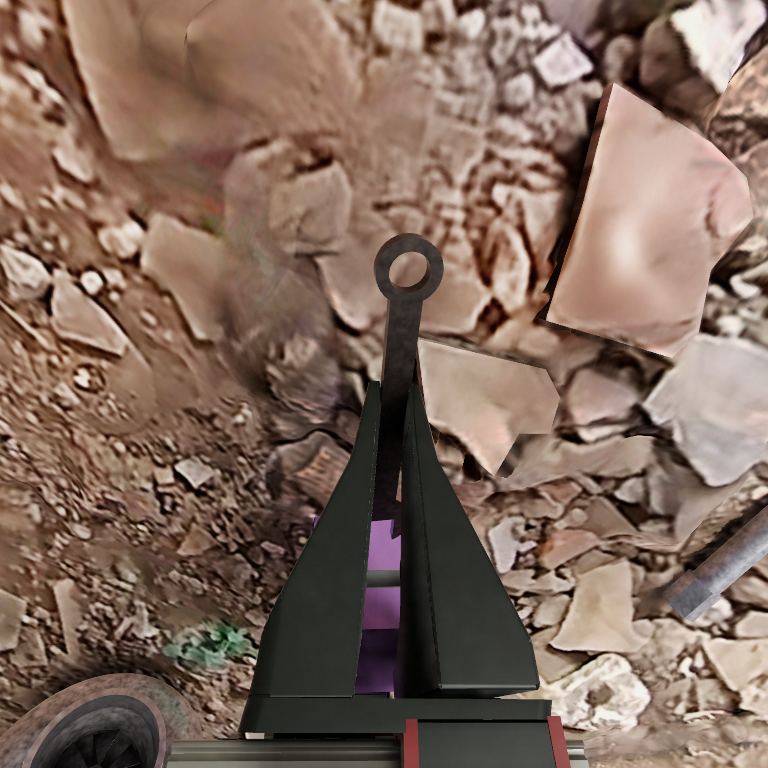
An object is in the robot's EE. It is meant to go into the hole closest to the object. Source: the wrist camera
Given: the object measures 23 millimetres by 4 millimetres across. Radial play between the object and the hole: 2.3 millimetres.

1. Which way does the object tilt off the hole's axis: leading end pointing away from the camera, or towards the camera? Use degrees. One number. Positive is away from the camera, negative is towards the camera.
13
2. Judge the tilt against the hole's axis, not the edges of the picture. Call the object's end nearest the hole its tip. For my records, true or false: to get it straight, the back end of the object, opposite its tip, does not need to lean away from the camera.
False
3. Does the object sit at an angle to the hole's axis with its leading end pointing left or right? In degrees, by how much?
3 deg left
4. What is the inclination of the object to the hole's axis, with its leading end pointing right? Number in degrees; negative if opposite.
-3
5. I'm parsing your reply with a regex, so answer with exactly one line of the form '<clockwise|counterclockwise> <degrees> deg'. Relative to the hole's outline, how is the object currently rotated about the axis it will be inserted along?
counterclockwise 7 deg
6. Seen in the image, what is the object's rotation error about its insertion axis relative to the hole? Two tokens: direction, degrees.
anticlockwise 7
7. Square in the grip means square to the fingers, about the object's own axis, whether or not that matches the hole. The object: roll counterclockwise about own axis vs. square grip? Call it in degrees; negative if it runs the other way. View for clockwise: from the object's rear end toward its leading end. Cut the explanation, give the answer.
8
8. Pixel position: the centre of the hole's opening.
[372, 578]
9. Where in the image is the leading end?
[379, 536]
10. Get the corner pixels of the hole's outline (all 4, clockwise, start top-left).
[341, 571], [403, 570], [405, 586], [340, 587]
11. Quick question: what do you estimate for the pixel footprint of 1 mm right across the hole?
2.3
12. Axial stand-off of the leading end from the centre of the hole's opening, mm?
23 mm
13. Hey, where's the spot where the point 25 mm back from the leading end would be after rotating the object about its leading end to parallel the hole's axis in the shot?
[380, 486]
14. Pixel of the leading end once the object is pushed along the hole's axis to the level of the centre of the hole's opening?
[377, 578]
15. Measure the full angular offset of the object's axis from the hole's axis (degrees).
14
